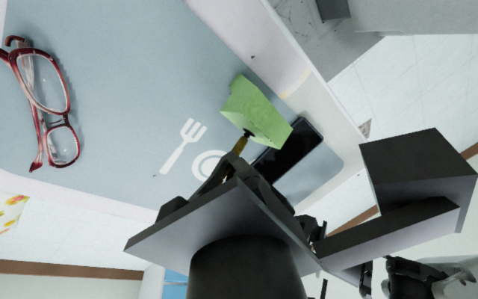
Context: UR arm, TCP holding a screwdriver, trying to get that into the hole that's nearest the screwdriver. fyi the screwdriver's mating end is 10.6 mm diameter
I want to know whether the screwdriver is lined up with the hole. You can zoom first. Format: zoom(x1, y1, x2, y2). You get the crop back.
zoom(190, 80, 290, 180)
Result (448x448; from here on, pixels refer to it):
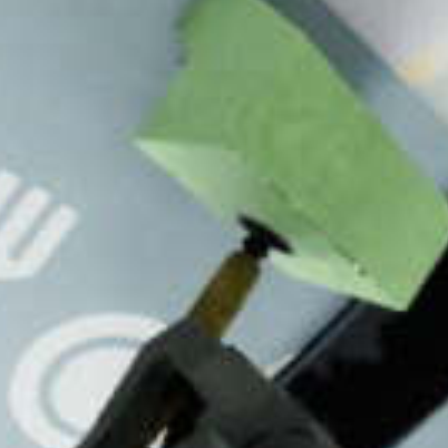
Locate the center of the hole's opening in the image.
(264, 235)
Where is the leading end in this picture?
(257, 244)
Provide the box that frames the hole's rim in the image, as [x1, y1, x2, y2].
[238, 216, 291, 253]
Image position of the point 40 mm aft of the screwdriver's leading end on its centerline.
(181, 361)
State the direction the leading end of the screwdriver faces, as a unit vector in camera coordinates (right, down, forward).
[0.49, -0.75, 0.45]
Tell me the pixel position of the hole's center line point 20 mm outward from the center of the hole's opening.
(221, 299)
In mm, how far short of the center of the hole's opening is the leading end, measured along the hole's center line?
1.2 mm
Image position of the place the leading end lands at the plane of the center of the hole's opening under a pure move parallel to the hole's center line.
(260, 240)
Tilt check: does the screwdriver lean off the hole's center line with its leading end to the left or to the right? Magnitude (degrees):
Left, 1°
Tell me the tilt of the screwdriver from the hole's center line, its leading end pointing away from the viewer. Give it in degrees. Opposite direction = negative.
21
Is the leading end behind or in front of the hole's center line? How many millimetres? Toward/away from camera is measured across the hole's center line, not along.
Can't tell exactly from this view: probably between 1.0 mm behind and 17.0 mm behind. I'd look again from closer, or from another side.
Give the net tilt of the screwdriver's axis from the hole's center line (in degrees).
21°
